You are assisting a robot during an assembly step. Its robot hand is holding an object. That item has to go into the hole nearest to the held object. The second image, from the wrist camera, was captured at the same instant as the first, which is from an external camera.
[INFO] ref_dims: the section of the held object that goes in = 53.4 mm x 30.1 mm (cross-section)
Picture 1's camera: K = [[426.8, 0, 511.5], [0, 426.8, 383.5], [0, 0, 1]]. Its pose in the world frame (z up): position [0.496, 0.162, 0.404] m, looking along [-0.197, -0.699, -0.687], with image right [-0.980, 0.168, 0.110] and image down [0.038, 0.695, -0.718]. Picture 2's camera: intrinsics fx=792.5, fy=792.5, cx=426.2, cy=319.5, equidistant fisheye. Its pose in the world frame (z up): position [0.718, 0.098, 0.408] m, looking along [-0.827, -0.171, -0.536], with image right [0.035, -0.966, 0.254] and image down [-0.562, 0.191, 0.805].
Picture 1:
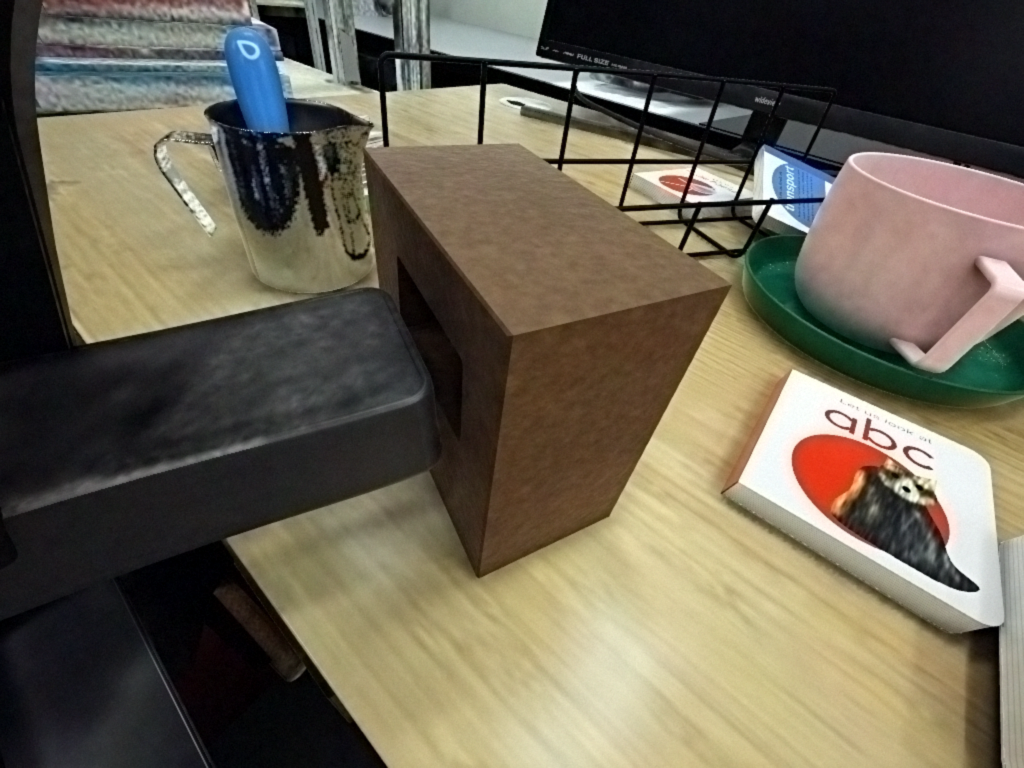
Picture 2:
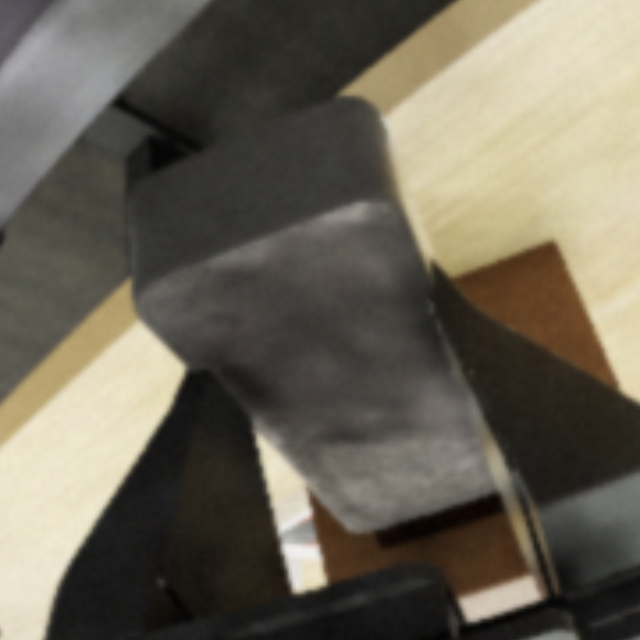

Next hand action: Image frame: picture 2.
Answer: Tilt the object's back end 4.0° down in the image, pivoting on its leading end. Move the object 7 mm right and 2 mm down in the image. Then push it straight in.
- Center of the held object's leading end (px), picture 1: (418, 368)
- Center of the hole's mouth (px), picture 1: (425, 342)
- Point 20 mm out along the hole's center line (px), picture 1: (357, 358)
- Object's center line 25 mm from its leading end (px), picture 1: (328, 392)
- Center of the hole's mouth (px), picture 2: (452, 477)
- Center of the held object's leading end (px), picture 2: (425, 469)
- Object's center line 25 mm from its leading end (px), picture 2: (403, 435)
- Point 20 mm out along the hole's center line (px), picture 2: (435, 456)
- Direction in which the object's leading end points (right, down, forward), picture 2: [0.24, 0.54, 0.81]
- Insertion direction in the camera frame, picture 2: [0.26, 0.48, 0.84]
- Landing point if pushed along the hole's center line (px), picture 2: (429, 474)
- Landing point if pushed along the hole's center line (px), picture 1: (433, 364)
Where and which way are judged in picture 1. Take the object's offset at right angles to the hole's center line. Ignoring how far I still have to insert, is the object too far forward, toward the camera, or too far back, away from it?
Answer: It's too far forward.
